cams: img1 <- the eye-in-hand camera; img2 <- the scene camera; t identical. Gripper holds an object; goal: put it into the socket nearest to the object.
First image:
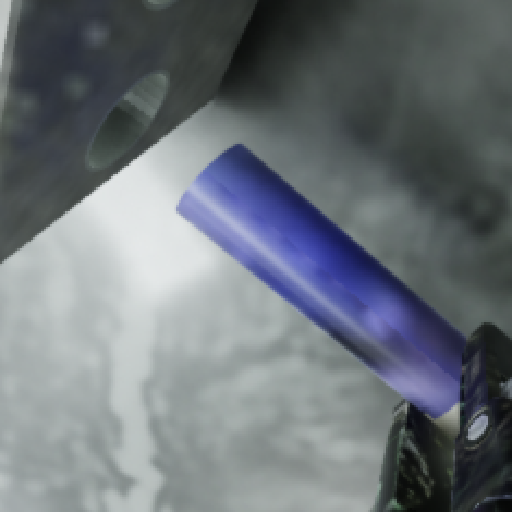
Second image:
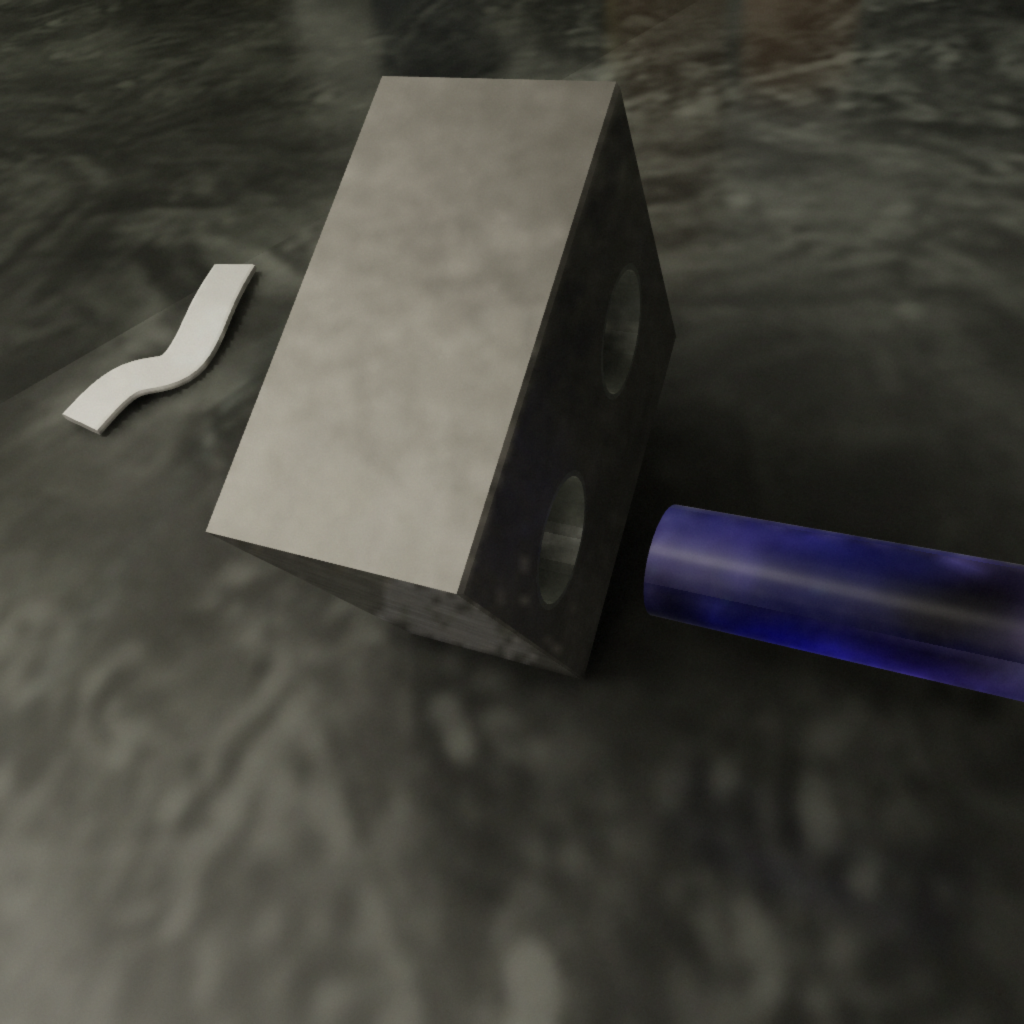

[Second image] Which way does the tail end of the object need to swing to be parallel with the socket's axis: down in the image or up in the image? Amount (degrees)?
down, 2 degrees
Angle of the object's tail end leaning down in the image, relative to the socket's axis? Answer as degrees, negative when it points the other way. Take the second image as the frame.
-2
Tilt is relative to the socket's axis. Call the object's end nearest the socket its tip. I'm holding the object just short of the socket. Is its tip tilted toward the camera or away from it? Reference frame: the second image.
Away from the camera.
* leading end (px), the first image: (208, 176)
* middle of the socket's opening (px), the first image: (129, 121)
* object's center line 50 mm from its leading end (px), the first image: (413, 343)
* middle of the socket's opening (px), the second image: (562, 540)
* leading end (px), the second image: (661, 559)
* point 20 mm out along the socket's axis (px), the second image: (684, 566)
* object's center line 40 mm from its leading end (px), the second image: (943, 610)
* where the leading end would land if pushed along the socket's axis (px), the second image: (563, 538)
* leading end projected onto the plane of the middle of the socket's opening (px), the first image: (129, 120)
